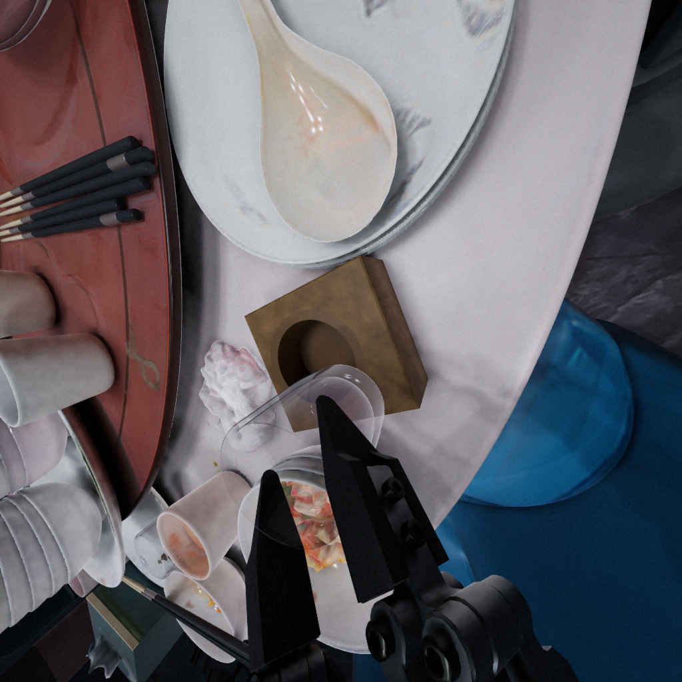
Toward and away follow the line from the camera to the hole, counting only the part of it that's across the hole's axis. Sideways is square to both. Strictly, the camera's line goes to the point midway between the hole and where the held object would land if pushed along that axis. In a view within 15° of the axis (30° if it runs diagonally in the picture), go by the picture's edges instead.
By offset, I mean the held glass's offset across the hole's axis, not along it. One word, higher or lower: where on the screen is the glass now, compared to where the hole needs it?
lower
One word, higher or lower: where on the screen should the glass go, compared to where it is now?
higher
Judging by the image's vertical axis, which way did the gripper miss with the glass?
Down
